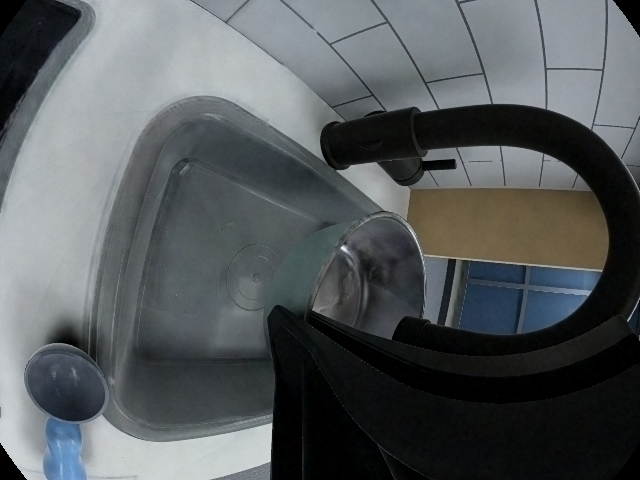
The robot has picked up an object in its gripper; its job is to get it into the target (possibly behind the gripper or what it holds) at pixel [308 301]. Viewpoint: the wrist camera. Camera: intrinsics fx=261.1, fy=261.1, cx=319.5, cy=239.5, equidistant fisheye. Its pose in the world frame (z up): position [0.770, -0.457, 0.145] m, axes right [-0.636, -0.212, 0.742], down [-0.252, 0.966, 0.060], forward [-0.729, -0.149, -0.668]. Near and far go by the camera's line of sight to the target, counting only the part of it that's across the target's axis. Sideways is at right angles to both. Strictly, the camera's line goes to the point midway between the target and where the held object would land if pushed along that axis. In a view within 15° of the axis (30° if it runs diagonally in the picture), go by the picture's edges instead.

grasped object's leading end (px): [321, 306]
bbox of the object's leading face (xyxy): [263, 239, 361, 368]
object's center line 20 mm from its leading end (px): [344, 313]
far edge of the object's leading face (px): [357, 316]
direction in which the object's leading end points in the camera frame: [-0.70, -0.04, 0.71]
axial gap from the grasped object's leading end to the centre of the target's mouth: 5 mm
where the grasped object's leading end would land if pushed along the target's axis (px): [315, 304]
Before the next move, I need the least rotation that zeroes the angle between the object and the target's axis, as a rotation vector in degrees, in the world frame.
[-1, -3, 0]
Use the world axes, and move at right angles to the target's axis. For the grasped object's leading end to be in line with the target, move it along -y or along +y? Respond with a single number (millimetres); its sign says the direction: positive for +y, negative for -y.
-2
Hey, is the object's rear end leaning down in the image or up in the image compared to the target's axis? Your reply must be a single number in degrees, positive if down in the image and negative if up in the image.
-0.1
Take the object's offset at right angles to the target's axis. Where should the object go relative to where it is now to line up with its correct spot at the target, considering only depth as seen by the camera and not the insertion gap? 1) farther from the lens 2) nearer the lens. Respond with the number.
2
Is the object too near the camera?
No
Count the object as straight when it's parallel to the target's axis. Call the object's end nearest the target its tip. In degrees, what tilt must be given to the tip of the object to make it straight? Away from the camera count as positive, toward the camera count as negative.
-3.5°
